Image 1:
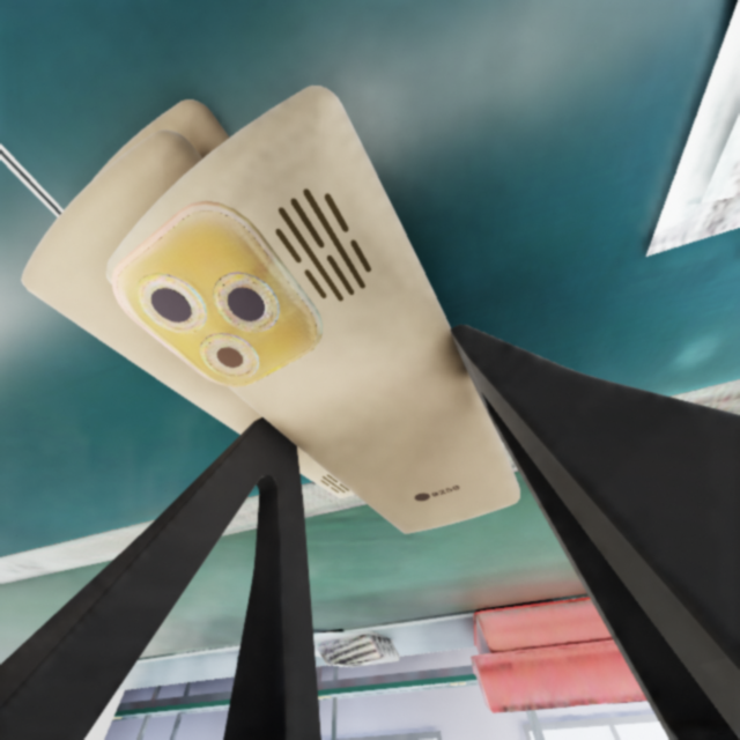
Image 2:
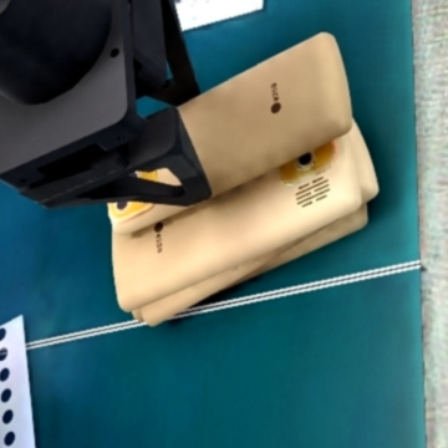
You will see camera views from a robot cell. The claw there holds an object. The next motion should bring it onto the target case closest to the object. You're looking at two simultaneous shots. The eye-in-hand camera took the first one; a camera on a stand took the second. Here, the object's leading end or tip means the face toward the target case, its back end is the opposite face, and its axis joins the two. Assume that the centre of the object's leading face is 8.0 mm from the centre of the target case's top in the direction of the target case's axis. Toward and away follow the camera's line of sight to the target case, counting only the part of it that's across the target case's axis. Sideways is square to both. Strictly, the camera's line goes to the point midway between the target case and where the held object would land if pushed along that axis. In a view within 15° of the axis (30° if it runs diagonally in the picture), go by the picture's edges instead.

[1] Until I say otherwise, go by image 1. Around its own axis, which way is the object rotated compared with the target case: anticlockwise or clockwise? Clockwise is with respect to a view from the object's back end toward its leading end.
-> Clockwise
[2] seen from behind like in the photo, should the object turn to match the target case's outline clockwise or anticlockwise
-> anticlockwise
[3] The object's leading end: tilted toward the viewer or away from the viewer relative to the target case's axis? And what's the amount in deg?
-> Away, 1.2°
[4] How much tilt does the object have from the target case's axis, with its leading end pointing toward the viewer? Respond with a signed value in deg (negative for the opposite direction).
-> -1.2
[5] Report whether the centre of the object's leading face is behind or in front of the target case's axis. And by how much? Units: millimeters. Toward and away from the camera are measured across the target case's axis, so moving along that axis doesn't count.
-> In front, 8 mm
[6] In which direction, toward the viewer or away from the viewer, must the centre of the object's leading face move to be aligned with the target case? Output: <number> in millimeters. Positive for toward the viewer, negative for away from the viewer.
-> -8
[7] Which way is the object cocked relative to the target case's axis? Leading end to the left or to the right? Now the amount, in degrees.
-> Right, 1.2°
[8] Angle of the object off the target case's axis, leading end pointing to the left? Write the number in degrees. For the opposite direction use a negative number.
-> -1.2
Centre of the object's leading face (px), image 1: [384, 414]
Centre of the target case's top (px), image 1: [289, 409]
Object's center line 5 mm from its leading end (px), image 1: [385, 427]
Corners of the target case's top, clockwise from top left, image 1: [142, 148], [432, 470], [342, 503], [14, 291]
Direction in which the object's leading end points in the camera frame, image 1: [-0.04, -0.60, 0.80]
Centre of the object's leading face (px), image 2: [223, 139]
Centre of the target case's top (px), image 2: [220, 206]
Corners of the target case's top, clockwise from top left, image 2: [109, 216], [327, 107], [348, 195], [117, 302]
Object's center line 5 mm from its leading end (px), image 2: [217, 135]
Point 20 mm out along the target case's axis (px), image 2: [194, 190]
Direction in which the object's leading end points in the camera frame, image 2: [0.51, 0.37, 0.78]
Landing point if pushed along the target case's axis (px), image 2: [233, 146]
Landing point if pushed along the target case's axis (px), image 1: [381, 395]
